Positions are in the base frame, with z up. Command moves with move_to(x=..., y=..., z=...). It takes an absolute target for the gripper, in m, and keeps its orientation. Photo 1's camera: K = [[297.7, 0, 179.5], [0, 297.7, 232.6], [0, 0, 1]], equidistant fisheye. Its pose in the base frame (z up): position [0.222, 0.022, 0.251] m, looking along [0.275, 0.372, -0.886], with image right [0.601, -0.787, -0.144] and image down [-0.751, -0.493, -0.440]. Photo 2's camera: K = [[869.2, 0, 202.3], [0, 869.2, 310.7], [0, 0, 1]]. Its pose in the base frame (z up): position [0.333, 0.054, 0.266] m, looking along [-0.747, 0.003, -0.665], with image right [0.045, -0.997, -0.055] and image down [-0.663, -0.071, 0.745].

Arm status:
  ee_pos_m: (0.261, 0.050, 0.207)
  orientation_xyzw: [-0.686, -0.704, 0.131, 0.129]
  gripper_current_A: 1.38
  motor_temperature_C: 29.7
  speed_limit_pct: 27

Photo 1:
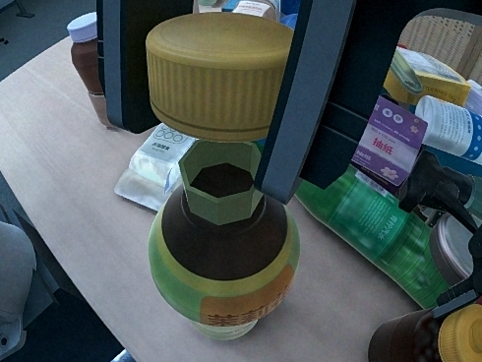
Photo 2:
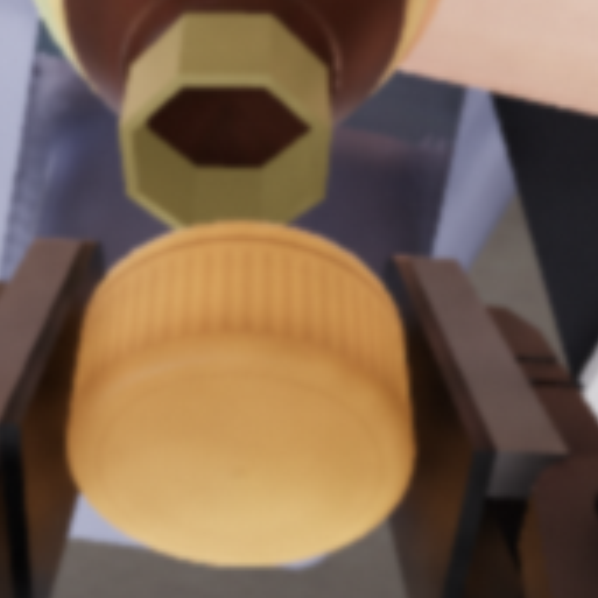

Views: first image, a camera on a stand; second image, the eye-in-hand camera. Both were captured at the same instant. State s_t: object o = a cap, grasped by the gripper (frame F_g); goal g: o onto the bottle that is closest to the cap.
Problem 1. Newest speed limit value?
27%
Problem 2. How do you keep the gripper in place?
move_to(x=0.261, y=0.050, z=0.207)
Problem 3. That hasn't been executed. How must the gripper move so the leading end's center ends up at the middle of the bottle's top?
move_to(x=0.263, y=0.053, z=0.181)
